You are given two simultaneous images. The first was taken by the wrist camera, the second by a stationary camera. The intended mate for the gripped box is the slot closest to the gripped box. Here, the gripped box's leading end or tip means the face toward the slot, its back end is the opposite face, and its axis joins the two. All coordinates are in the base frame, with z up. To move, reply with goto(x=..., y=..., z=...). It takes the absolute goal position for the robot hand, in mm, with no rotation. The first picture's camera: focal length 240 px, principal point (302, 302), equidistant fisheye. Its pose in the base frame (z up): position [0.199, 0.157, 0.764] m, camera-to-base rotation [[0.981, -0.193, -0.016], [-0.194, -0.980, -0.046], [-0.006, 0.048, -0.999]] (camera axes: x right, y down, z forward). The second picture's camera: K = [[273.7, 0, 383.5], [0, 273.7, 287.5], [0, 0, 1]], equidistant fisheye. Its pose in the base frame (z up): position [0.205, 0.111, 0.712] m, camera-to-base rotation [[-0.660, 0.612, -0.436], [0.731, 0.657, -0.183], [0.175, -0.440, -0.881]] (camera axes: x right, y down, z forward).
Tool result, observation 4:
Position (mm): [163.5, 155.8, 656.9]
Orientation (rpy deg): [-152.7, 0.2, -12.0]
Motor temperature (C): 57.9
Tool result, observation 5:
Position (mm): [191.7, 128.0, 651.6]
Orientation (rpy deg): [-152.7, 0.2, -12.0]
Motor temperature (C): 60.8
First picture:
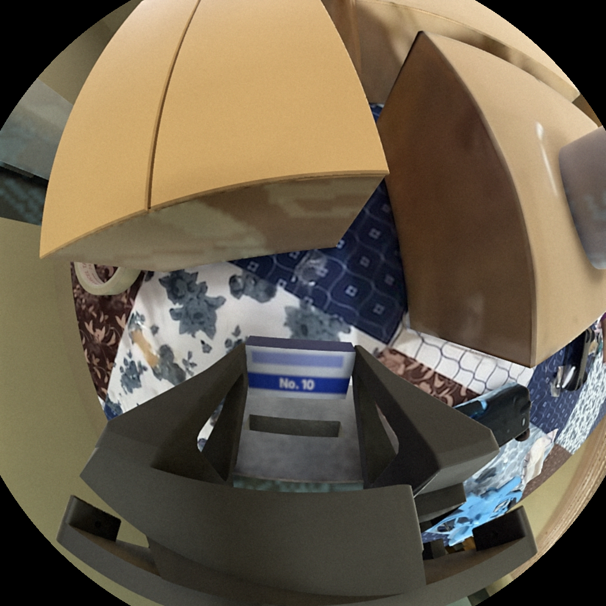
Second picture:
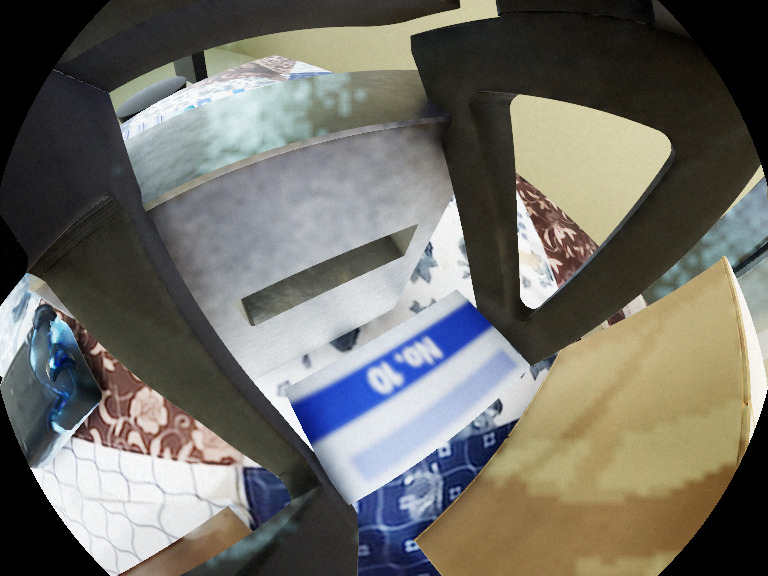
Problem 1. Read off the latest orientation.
[-152.7, 0.2, -12.0]
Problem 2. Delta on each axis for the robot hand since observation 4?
[28.2, -27.8, -5.3]
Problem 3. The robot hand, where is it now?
[191.7, 128.0, 651.6]
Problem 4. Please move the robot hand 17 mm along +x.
goto(x=208.7, y=128.0, z=651.6)
